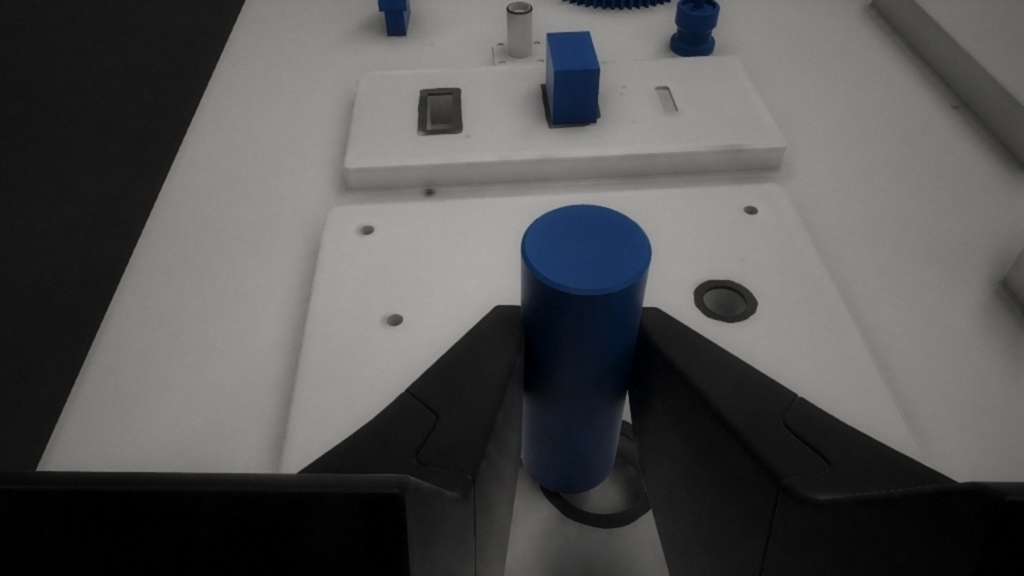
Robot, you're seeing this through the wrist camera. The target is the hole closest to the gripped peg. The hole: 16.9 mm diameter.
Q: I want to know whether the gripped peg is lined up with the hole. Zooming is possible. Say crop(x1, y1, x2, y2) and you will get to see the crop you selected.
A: crop(340, 96, 820, 576)
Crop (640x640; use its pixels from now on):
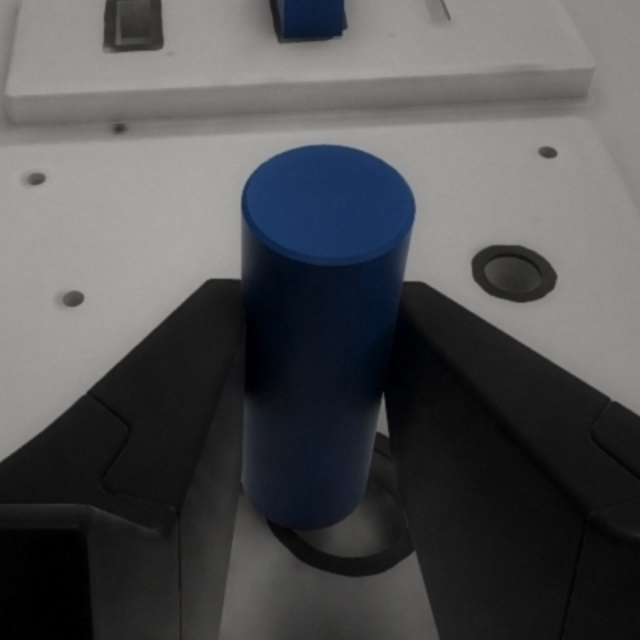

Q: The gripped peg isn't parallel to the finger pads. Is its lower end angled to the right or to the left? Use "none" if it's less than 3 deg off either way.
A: none

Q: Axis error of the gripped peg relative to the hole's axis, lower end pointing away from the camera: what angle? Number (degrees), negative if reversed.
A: 2

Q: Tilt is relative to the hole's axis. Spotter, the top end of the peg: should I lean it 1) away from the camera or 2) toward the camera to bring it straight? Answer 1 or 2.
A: 1

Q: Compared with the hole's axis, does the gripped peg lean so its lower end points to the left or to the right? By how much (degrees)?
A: 1 deg left

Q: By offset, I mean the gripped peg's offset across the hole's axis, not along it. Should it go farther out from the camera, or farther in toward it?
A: Farther in toward the camera, 1.6 mm.

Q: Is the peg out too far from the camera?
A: Yes
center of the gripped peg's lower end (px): [303, 474]
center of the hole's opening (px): [347, 496]
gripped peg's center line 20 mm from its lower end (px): [311, 384]
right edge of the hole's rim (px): [415, 504]
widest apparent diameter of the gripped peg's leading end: 126 px
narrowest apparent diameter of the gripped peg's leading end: 109 px
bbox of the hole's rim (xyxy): [280, 440, 414, 557]
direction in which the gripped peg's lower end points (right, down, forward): [0.01, 0.68, 0.73]
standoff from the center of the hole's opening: 1.4 mm
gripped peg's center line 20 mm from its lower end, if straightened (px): [309, 377]
